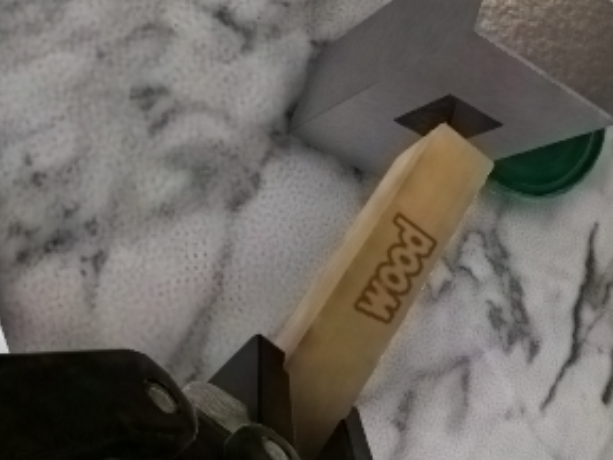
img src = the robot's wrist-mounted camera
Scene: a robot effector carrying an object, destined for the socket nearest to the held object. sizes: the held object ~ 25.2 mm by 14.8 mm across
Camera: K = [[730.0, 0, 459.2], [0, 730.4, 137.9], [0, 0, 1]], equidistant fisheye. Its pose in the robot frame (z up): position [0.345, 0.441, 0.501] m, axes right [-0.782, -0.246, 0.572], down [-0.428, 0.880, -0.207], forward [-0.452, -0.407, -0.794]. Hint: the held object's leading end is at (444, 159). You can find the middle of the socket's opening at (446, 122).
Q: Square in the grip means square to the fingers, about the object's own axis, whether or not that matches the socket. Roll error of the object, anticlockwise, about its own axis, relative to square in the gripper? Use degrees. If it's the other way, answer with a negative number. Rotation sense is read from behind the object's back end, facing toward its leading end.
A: 10
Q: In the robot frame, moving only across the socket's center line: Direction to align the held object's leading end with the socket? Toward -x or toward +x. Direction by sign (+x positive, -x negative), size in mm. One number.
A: -5.4
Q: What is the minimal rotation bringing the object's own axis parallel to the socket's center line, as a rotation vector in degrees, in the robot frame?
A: [-1, 0, 17]
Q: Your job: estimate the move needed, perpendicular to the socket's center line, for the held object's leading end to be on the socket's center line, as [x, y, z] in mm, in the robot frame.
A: [-5.4, 0.0, -14.2]
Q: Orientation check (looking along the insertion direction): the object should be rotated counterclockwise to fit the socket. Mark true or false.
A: False
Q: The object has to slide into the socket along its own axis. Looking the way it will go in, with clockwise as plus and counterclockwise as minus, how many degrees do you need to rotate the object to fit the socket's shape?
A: +9°
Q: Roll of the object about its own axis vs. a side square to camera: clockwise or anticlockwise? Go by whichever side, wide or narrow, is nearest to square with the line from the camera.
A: clockwise
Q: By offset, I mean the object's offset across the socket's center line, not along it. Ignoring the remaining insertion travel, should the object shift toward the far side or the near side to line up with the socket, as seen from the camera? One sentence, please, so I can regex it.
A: It should shift toward the far side.
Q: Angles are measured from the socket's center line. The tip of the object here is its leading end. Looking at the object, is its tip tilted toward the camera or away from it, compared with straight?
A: away
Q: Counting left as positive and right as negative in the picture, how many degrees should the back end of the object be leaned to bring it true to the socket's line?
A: -14°
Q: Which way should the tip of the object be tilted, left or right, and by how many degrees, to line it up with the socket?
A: Left, 14 degrees
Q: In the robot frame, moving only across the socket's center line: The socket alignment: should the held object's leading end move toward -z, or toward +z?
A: -z
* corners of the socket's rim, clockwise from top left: (392, 119), (450, 93), (504, 125), (442, 147)
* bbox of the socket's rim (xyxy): [392, 93, 504, 147]
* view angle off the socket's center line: 65 degrees
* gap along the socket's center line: 16.0 mm
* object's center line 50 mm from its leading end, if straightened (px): (384, 371)
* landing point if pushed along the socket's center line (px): (461, 99)
